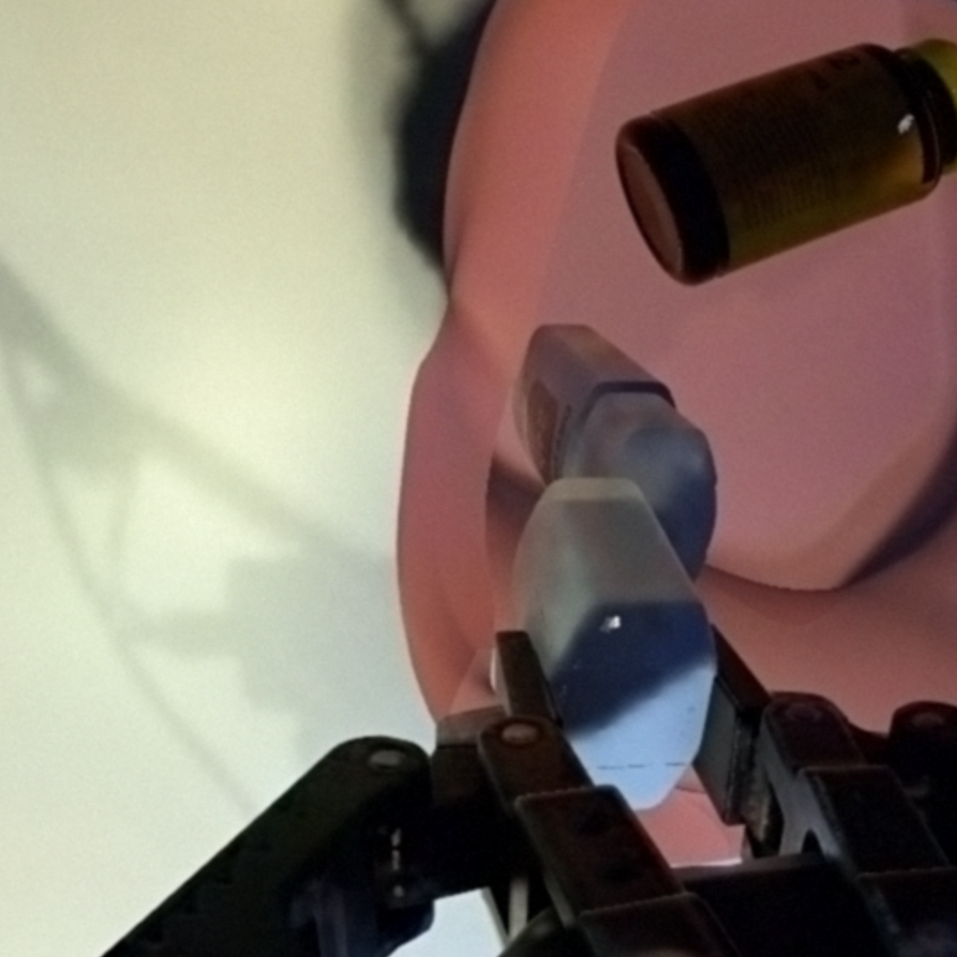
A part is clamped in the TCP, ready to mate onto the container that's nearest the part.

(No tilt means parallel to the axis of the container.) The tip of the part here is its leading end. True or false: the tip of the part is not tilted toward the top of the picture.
False
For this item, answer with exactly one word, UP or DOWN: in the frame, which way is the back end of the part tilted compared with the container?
DOWN
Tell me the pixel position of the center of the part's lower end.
(583, 578)
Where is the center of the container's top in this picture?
(658, 521)
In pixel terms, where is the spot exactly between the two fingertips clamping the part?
(602, 676)
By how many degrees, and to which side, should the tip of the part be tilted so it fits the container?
2° to the left
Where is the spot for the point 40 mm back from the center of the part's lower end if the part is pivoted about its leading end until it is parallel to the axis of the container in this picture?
(636, 684)
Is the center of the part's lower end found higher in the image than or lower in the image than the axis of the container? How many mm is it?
Lower, 10.9 mm
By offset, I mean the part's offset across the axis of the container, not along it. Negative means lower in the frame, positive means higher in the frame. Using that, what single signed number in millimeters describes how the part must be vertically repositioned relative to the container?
+10.9 mm
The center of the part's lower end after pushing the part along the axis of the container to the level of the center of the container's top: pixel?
(580, 572)
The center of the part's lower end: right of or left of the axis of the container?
Left
